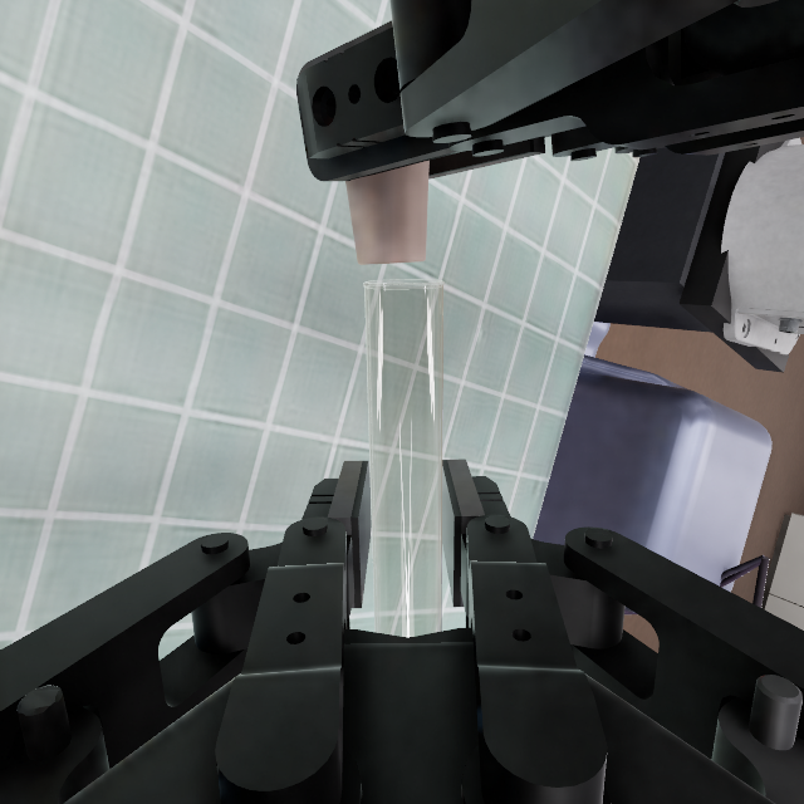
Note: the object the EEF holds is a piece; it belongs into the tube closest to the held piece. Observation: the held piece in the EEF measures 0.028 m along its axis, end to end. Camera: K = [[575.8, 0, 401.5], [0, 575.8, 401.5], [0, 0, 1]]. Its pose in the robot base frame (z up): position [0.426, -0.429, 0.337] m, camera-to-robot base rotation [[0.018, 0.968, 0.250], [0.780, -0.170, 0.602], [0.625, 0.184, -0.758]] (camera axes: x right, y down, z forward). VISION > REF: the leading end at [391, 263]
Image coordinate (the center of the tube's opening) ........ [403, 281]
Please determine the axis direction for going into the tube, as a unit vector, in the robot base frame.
[1.00, 0.00, -0.01]
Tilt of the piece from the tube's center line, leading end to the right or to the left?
right
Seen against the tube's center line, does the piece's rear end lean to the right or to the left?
left
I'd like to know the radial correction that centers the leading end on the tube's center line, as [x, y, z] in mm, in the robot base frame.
[0.0, 6.5, -3.9]
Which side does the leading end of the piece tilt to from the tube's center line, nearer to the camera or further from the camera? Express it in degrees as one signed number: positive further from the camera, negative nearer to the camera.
-2
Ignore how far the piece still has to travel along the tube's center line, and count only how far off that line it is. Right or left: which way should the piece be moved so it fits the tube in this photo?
right
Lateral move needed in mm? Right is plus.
2.7 mm
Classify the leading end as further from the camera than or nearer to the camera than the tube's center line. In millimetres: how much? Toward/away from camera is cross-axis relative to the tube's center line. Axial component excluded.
Unclear from this view: somewhere between 17.0 mm nearer and 7.0 mm further. I'd look again from closer, or from another side.
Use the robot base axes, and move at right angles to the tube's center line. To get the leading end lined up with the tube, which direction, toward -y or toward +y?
+y
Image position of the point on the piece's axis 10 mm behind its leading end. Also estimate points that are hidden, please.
[389, 217]
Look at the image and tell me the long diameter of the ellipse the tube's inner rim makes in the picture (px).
70
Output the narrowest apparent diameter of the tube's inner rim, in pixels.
4
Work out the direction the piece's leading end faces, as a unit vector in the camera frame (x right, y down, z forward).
[0.06, 0.97, 0.23]
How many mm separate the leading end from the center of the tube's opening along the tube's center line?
4.5 mm
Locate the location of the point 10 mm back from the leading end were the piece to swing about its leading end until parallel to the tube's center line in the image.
[391, 216]
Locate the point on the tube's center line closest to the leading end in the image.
[403, 262]
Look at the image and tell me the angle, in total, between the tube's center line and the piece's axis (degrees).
3
